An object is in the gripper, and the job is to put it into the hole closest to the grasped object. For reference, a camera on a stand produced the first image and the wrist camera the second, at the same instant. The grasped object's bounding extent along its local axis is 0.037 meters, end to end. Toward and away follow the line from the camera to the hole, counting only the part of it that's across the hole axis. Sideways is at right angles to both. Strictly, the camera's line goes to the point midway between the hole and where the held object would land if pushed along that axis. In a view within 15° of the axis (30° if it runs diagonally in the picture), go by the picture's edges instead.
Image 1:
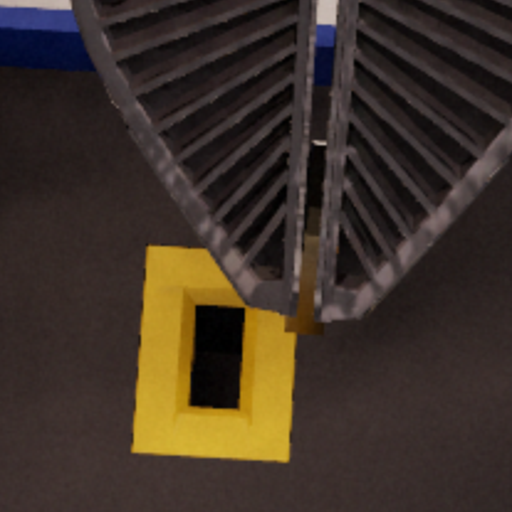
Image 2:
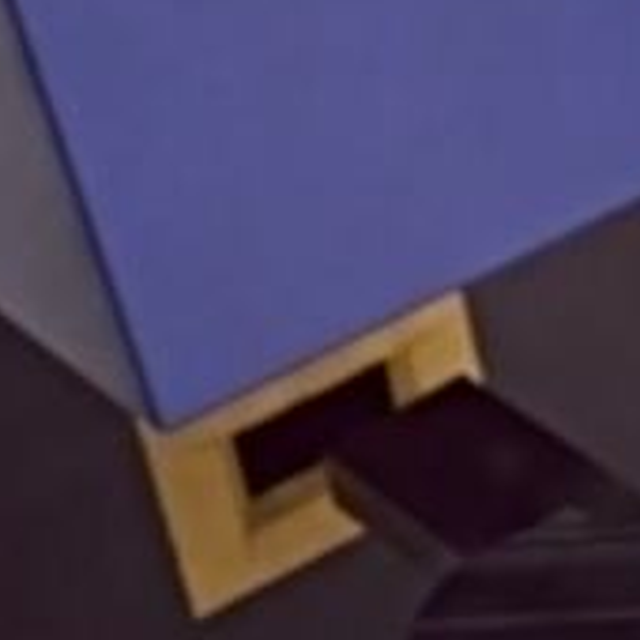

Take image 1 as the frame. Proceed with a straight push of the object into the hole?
No. Swing the object's back end 5° farther from the camera, pivoting on its leading end. Move the object 9.9 mm left and 1.1 mm closer to the camera. Then push it straight in.
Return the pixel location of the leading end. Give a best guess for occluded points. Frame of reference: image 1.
(308, 285)
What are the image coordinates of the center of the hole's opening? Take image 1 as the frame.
(217, 351)
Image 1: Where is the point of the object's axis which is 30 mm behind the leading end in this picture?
(316, 198)
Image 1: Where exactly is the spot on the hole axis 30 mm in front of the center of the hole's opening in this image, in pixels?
(219, 247)
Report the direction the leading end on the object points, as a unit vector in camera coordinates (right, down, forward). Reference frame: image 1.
[-0.02, 0.34, 0.94]
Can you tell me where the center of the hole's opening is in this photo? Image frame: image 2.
(326, 438)
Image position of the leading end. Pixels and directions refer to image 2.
(398, 438)
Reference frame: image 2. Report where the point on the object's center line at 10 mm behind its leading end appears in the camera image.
(483, 496)
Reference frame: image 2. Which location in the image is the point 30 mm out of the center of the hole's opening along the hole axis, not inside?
(533, 634)
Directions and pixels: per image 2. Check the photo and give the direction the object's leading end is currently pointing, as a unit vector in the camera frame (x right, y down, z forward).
[-0.58, -0.19, 0.79]
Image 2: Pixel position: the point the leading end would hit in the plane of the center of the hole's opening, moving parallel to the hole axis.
(280, 331)
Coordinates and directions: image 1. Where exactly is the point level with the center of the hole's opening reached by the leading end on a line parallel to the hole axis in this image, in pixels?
(303, 347)
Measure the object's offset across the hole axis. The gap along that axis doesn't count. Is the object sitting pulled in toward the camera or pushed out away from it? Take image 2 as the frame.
Pulled in toward the camera, 9.4 mm.
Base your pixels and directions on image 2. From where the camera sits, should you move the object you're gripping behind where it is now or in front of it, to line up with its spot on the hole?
Behind
